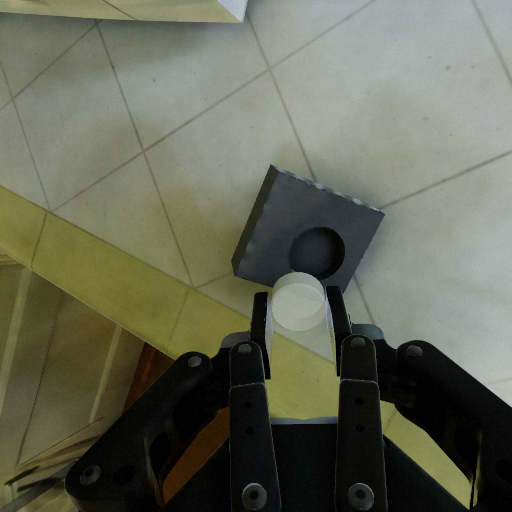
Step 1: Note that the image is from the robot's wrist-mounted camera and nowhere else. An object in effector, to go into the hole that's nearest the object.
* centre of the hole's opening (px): (316, 254)
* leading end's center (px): (297, 295)
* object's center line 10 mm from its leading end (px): (298, 305)
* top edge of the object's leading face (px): (298, 272)
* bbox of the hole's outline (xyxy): [288, 226, 344, 281]
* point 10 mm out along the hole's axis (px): (322, 262)
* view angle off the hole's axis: 27.9 degrees
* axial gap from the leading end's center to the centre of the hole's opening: 6.1 mm
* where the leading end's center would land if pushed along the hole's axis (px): (295, 290)
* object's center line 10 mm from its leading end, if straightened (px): (302, 305)
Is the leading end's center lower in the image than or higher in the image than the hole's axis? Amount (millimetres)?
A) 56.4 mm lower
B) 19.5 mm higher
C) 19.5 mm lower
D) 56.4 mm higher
C
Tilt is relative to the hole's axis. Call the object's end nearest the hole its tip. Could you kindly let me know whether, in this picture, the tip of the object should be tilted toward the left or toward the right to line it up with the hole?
The tip should be tilted toward the left.
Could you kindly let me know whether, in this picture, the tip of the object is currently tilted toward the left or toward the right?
The tip is tilted toward the right.
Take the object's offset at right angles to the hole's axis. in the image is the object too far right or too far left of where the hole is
too far left
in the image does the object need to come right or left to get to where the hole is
right
